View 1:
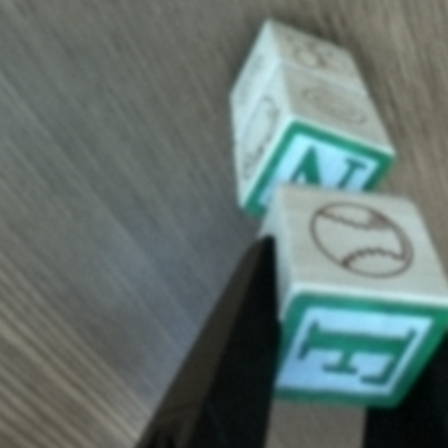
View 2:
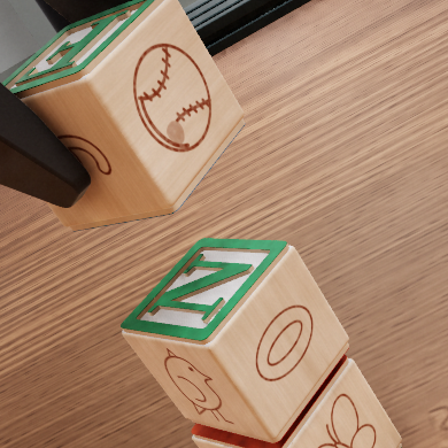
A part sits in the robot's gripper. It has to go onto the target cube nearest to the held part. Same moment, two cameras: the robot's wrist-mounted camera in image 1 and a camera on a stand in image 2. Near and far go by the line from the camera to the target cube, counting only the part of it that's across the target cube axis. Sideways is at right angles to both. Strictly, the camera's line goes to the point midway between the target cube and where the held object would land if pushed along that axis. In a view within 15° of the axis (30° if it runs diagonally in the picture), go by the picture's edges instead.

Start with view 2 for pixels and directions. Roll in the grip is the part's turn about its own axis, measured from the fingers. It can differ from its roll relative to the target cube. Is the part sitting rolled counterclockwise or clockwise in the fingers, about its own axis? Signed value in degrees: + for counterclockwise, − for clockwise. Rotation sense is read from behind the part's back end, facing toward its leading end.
12

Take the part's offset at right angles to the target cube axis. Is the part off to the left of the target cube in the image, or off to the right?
It's off to the right.

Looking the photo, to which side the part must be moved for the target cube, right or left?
Left

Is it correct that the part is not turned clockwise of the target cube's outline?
Yes

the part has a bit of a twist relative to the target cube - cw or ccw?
ccw

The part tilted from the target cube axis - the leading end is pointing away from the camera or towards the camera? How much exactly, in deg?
towards, 1°

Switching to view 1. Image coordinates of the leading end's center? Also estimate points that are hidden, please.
x=325, y=241

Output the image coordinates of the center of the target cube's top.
x=317, y=184

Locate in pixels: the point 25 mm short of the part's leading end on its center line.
x=347, y=335

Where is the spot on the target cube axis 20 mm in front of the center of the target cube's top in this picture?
x=331, y=239

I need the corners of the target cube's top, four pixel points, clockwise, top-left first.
x=291, y=119, x=396, y=157, x=339, y=239, x=240, y=210

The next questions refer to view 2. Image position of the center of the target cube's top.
x=202, y=284

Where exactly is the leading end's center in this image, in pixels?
x=159, y=176

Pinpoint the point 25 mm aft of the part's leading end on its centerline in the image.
x=86, y=67

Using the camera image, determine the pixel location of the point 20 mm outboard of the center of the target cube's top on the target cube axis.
x=150, y=209

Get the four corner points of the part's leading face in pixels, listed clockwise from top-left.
x=145, y=146, x=249, y=120, x=175, y=214, x=68, y=233

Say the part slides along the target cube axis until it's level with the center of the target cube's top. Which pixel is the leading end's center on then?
x=222, y=271

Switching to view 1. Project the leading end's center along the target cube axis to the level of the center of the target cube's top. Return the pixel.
x=307, y=171

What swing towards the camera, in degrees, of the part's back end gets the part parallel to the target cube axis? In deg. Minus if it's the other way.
0
